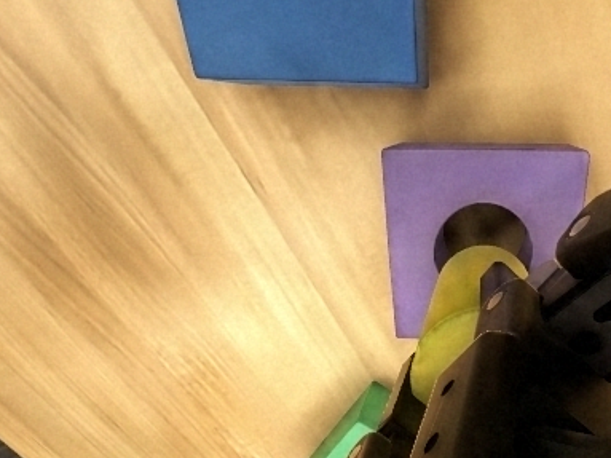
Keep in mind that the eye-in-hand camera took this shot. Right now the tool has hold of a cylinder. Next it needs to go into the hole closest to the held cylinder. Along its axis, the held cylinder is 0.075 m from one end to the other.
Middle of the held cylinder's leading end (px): (483, 293)
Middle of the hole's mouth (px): (483, 254)
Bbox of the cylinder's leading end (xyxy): [436, 245, 531, 337]
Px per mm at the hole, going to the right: 2.5
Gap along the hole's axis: 6 mm
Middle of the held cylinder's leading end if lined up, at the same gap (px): (483, 258)
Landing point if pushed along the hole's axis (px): (483, 288)

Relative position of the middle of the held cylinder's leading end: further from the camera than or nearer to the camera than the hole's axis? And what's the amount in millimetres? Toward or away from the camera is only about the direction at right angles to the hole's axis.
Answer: 14 mm further

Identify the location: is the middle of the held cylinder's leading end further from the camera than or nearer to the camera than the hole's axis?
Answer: Further

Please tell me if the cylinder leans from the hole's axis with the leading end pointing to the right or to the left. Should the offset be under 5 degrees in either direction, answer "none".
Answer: none
